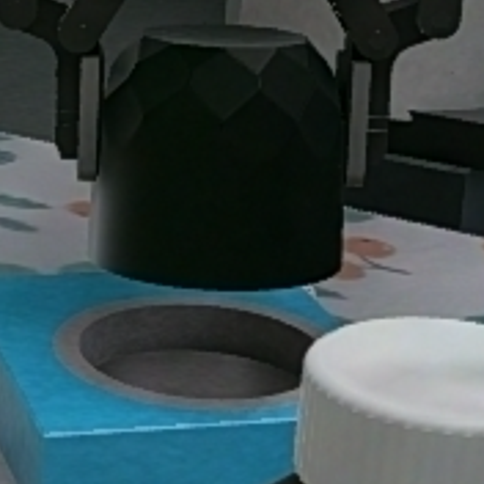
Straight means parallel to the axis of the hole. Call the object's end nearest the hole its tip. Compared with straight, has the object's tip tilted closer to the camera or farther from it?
Closer to the camera.
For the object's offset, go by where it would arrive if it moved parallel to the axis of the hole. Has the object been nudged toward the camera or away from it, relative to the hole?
Toward it
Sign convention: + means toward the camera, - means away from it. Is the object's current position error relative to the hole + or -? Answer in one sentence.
The error is +.
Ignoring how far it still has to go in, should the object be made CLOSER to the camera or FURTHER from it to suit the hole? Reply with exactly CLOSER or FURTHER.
FURTHER
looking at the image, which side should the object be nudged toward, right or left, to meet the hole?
left
